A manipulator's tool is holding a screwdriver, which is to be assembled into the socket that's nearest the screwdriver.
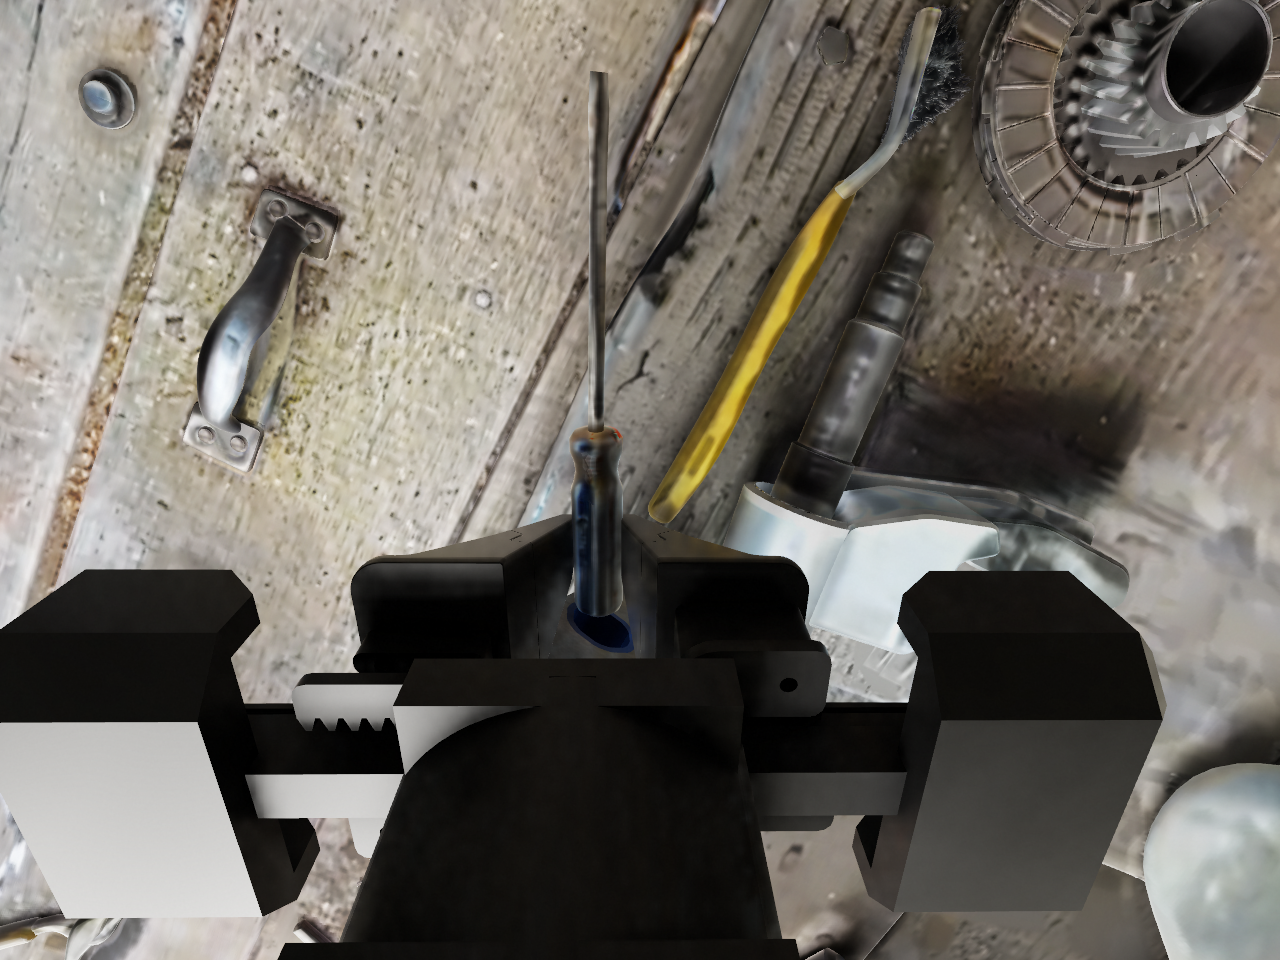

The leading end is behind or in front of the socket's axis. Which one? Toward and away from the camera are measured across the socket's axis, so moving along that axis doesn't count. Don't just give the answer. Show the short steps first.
Leading end at x=598, y=609, socket at x=601, y=626
Gap along the axis ≈ 5.0 mm
Pushed straight in, it lands at x=591, y=622
Its miss has a component of 1.8 px toward the viewer
Scale that way ≈ 1.54 px/mm
Offset = 1.8 / 1.54 = 1.2 mm
So: in front
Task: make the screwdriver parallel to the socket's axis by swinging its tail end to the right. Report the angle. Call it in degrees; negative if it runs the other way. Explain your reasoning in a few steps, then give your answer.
Leading end at x=598, y=609
50 mm back along its center line: x=597, y=453
If it were straight, that would be at x=677, y=468
The difference has a component of 75.3 px to the left
At about 3.59 px/mm, that's 75.3 / 3.59 = 21.0 mm
Its tail end leans asin(21.0 / 50) = 25° that way, so its leading end points to the right
So: 25
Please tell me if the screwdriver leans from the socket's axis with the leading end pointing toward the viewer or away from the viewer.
away
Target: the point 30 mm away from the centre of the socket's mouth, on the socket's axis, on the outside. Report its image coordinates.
x=647, y=545
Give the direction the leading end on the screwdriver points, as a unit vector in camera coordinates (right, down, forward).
[-0.02, 0.93, 0.38]
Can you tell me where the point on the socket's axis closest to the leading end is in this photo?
x=609, y=613
